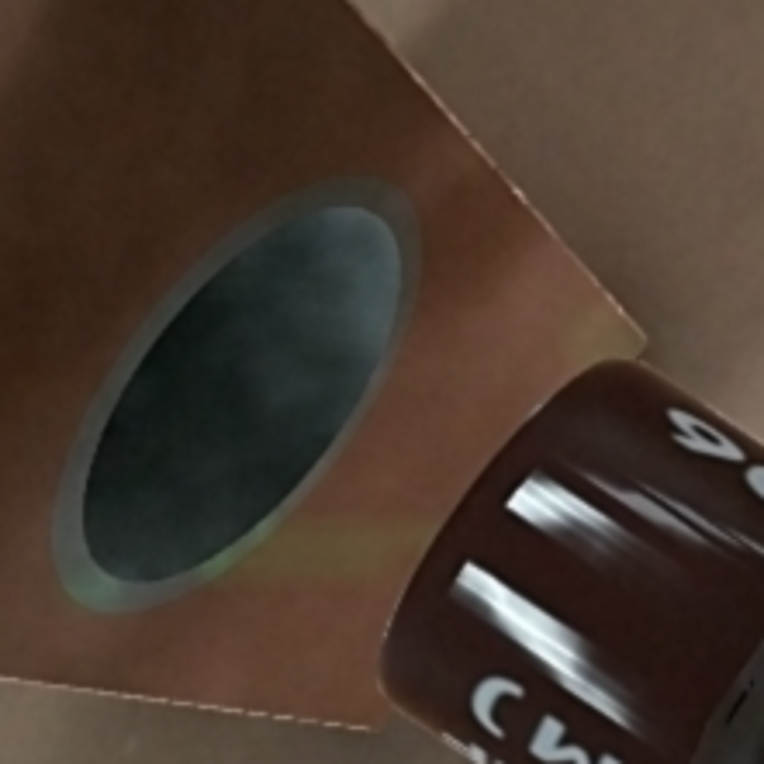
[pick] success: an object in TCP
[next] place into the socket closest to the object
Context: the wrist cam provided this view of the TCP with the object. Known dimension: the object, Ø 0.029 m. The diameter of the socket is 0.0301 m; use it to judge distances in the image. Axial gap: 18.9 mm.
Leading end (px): [505, 521]
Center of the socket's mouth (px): [253, 397]
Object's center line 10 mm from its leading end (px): [624, 601]
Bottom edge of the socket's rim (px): [118, 579]
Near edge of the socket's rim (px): [157, 337]
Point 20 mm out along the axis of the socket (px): [491, 550]
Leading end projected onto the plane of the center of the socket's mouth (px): [283, 379]
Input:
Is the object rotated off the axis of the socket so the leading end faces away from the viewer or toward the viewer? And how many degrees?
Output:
5° toward
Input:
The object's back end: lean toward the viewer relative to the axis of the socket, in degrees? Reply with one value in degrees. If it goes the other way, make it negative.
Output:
-5
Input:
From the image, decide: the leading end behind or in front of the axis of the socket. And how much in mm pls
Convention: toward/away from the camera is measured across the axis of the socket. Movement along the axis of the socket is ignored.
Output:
2.1 mm behind
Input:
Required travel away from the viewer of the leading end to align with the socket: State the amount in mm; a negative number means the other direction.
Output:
-2.1
